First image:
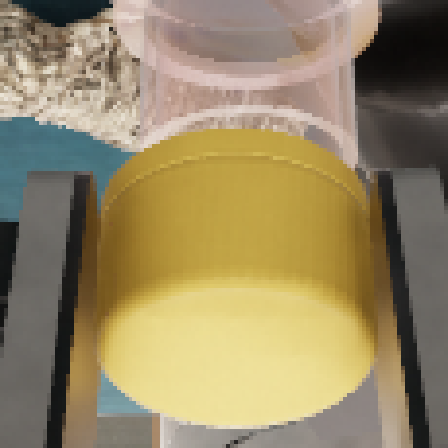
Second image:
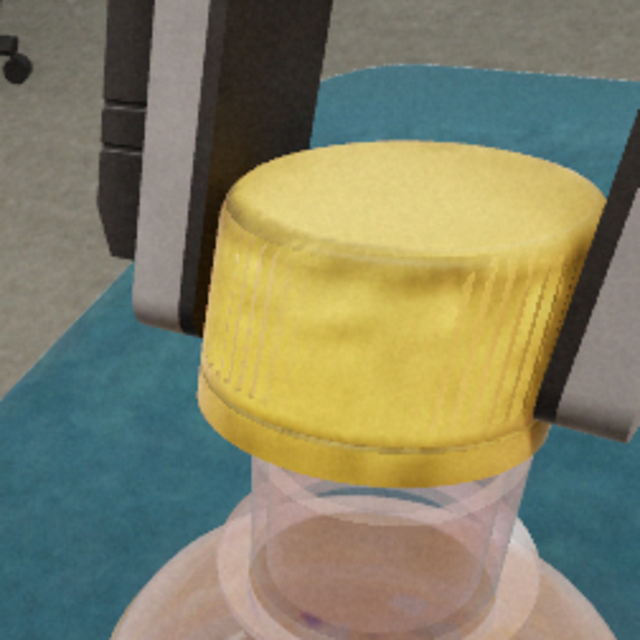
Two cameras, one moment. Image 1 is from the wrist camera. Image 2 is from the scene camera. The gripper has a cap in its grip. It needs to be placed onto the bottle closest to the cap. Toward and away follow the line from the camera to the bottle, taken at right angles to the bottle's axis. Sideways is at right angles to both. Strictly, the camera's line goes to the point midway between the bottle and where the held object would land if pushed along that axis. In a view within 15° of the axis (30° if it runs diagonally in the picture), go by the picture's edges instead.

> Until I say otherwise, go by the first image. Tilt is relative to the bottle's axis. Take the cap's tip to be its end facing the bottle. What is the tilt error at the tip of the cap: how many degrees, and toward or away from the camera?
14° away from the camera
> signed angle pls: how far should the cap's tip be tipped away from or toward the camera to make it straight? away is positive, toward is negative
-14°
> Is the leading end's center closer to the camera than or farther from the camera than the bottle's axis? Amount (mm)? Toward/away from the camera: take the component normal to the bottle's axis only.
farther, 2.6 mm
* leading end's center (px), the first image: (235, 216)
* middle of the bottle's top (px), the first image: (248, 160)
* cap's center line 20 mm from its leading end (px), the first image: (236, 360)
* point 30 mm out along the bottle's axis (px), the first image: (255, 406)
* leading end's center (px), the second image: (364, 399)
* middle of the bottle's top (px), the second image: (386, 432)
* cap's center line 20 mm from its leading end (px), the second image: (408, 193)
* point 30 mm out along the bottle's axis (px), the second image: (427, 161)
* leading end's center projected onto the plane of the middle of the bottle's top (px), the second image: (358, 444)
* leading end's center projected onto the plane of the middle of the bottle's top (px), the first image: (234, 171)
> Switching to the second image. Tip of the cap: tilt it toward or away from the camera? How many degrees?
Away, 13°
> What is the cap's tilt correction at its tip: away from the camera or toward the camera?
The tip needs 13° away from the camera.
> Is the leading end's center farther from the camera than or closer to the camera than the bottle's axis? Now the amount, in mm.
closer, 1.9 mm
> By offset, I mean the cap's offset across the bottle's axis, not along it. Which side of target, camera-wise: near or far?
Near.
